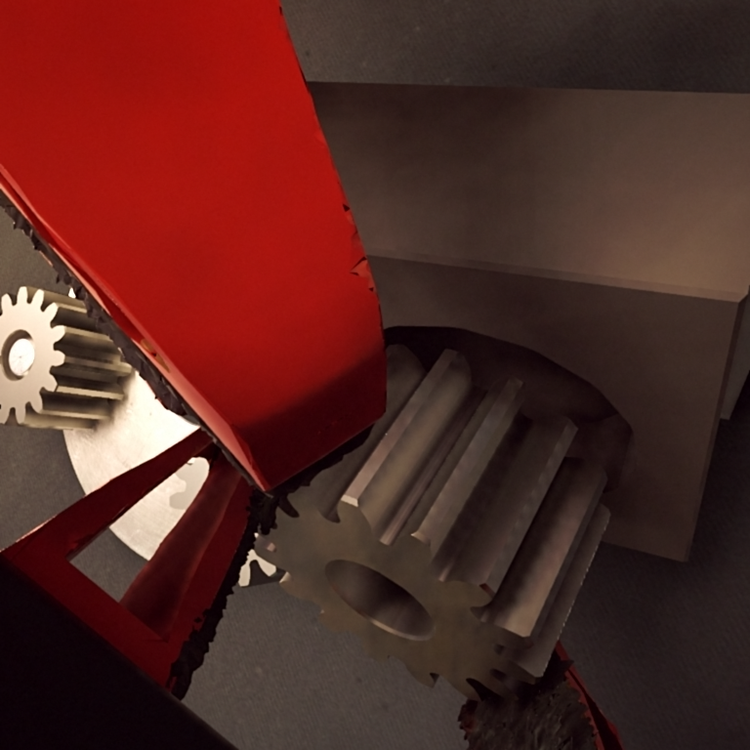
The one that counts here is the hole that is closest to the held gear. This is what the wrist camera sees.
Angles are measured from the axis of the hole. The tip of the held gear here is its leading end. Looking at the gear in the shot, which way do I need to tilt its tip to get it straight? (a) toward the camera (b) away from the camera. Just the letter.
a
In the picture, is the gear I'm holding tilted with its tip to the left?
No
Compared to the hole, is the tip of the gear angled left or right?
Right.
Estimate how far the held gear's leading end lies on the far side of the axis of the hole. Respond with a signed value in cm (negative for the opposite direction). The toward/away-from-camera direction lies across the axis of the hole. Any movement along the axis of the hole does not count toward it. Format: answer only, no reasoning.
-0.04
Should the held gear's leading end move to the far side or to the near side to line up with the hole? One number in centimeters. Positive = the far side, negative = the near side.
0.04
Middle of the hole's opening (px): (480, 423)
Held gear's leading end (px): (465, 455)
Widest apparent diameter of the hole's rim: 311 px
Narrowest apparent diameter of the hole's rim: 148 px
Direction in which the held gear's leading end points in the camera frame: [0.50, -0.66, 0.56]
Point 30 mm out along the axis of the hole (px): (409, 615)
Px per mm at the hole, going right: 6.9
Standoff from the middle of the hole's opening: 0.60 cm
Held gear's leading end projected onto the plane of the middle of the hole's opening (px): (478, 421)
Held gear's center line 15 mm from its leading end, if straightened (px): (431, 550)
